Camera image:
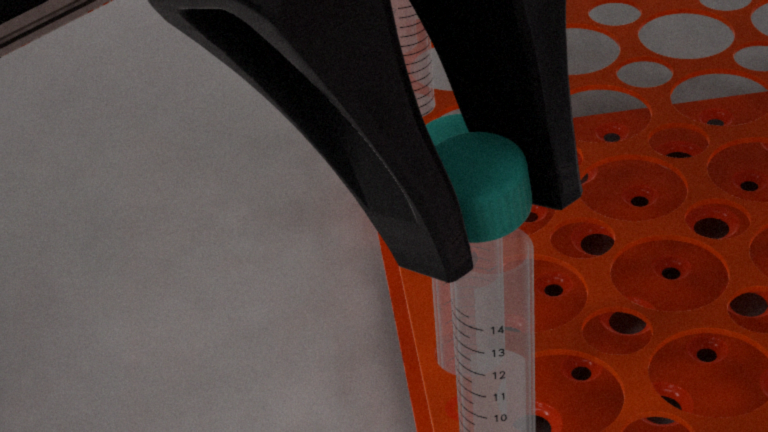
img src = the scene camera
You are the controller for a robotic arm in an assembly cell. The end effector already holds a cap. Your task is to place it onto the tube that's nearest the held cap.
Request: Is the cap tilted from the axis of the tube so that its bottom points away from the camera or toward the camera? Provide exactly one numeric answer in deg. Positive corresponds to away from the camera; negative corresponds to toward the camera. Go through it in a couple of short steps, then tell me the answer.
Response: Bottom at [477, 205]
10 mm back along its center line: [473, 166]
If it were straight, that would be at [475, 163]
The difference has a component of 2.9 px toward the camera
At about 3.14 px/mm, that's 2.9 / 3.14 = 0.9 mm
Its tail end leans asin(0.9 / 10) = 5° that way, so its bottom points away from the camera
Answer: 5
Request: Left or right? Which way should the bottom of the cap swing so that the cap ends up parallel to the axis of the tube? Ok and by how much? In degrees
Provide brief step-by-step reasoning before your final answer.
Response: Bottom at [477, 205]
10 mm back along its center line: [473, 166]
If it were straight, that would be at [475, 163]
The difference has a component of 2.3 px left
At about 5.3 px/mm, that's 2.3 / 5.3 = 0.4 mm
Its tail end leans asin(0.4 / 10) = 2° that way, so its bottom points right
Answer: 2° left
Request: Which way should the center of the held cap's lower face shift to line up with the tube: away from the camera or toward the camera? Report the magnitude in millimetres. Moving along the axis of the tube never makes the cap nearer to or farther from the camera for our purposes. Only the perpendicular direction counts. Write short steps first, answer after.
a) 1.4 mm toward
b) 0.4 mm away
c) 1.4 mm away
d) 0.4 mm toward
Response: Bottom at [477, 205], tube at [490, 248]
Gap along the axis ≈ 10.0 mm
Pushed straight on, it lands at [479, 244]
Its miss has a component of 4.4 px away from the camera
Scale that way ≈ 3.23 px/mm
Offset = 4.4 / 3.23 = 1.4 mm
Answer: a
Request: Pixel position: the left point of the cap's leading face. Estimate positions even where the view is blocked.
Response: [422, 209]
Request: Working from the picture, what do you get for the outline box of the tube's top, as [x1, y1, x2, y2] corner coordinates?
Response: [448, 221, 532, 276]
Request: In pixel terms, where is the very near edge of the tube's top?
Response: [491, 277]
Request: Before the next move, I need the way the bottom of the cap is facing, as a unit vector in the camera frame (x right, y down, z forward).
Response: [0.12, 0.72, 0.68]
